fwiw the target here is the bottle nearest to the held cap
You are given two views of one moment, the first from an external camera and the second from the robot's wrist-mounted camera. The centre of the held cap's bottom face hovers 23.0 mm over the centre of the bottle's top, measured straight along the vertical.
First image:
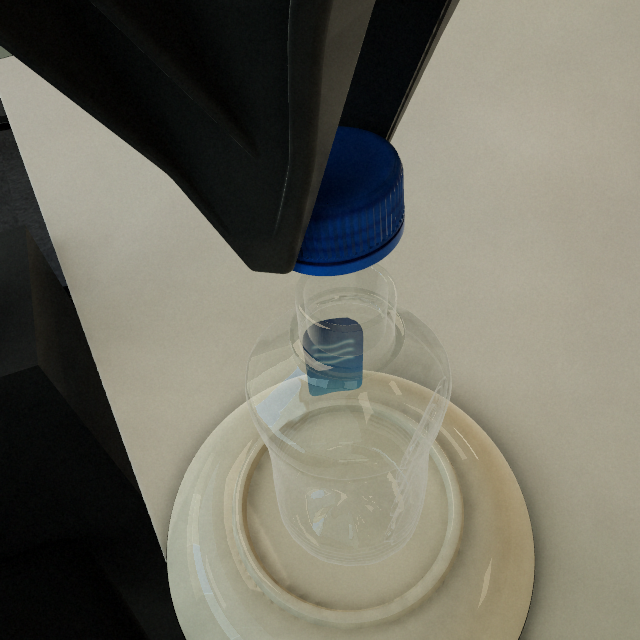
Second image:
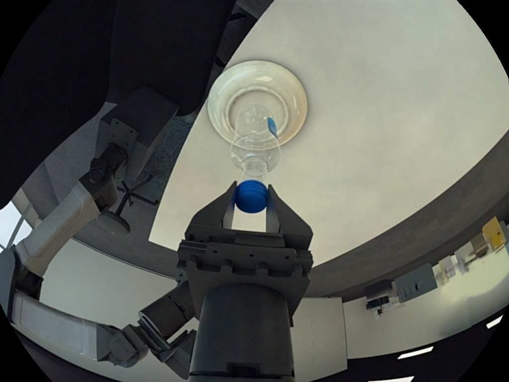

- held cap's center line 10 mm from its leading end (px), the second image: (251, 198)
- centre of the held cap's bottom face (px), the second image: (251, 191)

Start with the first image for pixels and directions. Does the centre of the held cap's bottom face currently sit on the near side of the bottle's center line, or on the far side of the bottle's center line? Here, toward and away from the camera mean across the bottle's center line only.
near side

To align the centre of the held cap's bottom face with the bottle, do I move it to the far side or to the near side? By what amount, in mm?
far side, 1.2 mm

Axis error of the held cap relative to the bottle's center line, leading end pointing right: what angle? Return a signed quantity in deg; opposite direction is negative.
4

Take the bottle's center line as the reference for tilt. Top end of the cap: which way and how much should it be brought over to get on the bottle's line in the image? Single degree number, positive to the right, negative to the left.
4°
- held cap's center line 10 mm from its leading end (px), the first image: (328, 190)
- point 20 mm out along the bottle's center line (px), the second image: (254, 190)
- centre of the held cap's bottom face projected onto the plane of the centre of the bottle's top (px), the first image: (335, 295)
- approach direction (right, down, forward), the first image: [0.05, 0.63, 0.77]
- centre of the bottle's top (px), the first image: (345, 291)
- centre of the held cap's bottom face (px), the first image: (332, 226)

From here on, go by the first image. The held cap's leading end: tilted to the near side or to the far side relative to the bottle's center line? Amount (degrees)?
near side, 2°
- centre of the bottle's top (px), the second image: (254, 177)
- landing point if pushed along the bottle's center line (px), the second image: (252, 175)

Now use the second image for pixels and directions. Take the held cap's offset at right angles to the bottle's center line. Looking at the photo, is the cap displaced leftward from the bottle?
Yes

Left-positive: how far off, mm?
2.3 mm

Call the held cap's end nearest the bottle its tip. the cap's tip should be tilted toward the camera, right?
yes

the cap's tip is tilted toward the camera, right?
no
